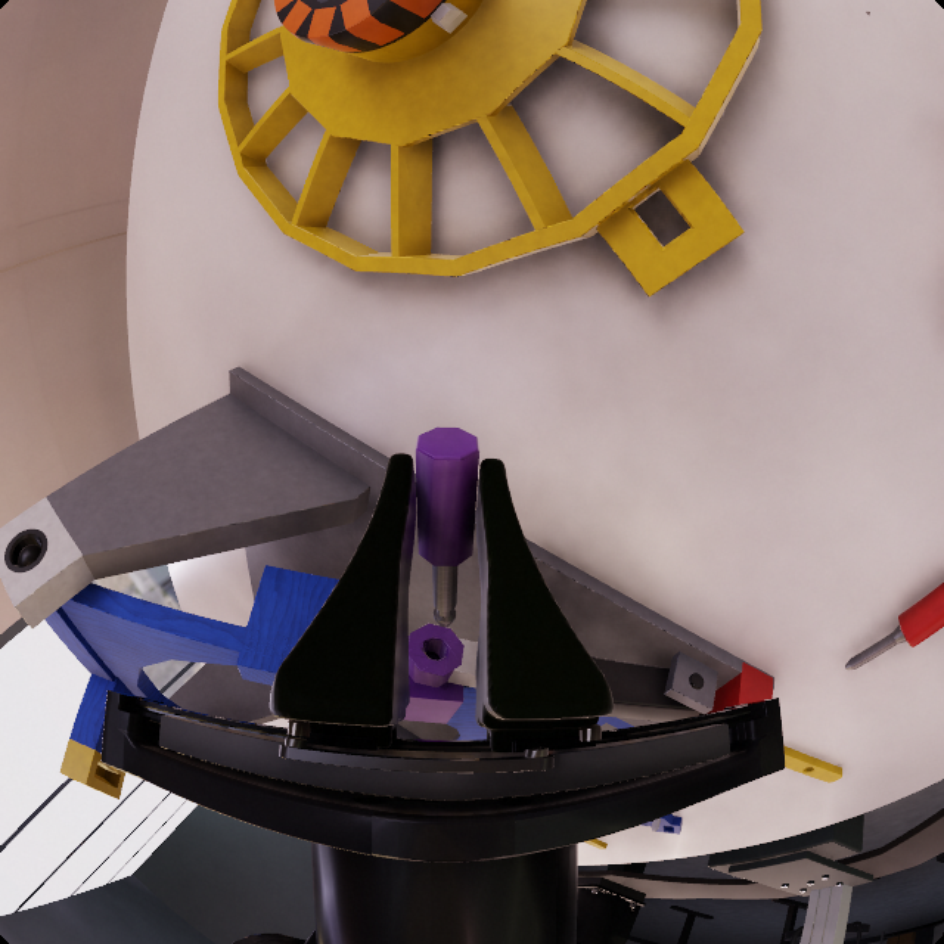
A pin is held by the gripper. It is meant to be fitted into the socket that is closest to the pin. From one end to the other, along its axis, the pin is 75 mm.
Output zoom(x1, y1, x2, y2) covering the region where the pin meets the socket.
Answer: zoom(380, 540, 530, 690)
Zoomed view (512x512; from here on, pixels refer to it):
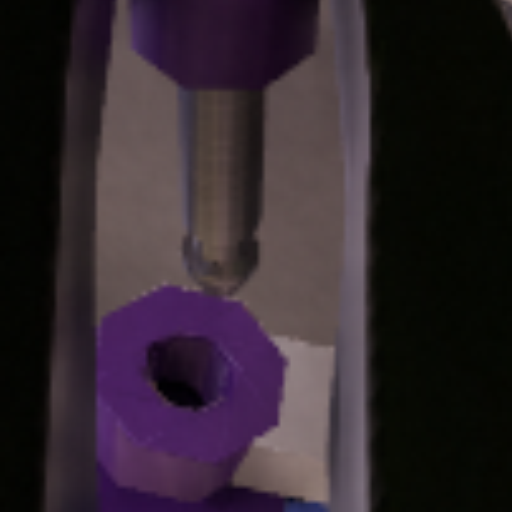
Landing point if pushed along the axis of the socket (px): (188, 359)
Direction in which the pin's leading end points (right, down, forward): [-0.05, 0.83, 0.56]
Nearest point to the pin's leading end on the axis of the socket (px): (223, 298)
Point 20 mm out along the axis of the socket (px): (229, 283)
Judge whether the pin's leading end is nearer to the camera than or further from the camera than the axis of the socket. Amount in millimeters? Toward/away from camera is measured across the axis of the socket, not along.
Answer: Further, 1.6 mm
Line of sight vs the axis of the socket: 30.6°
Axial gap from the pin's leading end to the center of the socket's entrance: 17.0 mm
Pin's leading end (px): (220, 284)
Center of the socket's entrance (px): (190, 372)
